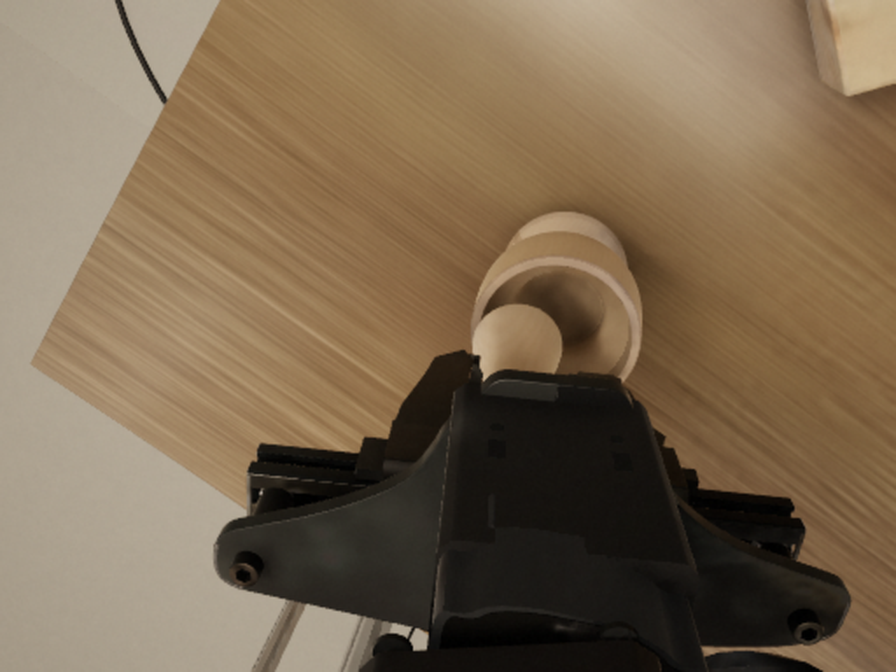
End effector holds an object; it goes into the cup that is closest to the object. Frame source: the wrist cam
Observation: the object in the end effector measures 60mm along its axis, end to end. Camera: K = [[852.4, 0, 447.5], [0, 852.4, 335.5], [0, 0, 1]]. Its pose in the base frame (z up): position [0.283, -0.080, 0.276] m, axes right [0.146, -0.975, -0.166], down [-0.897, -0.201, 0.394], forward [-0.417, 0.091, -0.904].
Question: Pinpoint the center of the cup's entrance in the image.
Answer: (554, 337)
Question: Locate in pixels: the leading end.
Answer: (517, 346)
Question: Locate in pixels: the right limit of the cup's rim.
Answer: (630, 350)
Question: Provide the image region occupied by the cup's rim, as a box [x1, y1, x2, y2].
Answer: [479, 265, 631, 404]
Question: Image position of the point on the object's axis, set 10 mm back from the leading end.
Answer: (517, 359)
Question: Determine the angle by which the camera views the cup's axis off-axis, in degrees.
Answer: 23°
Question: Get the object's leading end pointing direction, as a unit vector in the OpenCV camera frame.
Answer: [0.07, -0.35, 0.93]
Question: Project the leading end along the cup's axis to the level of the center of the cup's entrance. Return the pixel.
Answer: (518, 341)
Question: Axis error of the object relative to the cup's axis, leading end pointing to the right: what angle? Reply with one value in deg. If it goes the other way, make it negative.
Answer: -5
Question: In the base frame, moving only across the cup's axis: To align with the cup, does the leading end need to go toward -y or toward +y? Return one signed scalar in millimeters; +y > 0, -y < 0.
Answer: -9.7
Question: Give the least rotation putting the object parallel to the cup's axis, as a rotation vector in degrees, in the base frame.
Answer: [-5, -4, 0]
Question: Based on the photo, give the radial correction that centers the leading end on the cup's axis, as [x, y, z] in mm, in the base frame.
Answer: [3.3, -9.7, 0.0]
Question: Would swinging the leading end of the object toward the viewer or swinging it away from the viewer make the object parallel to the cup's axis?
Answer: Toward
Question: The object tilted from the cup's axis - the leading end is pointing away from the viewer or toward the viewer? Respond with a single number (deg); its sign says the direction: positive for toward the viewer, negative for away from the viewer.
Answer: -4
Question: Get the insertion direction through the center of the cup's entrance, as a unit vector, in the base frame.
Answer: [0.00, 0.00, -1.00]
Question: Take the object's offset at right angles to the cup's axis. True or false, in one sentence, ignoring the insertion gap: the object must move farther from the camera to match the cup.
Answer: False, it must not move farther from the camera.
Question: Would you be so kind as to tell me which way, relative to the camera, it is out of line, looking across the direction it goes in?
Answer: Away from the camera
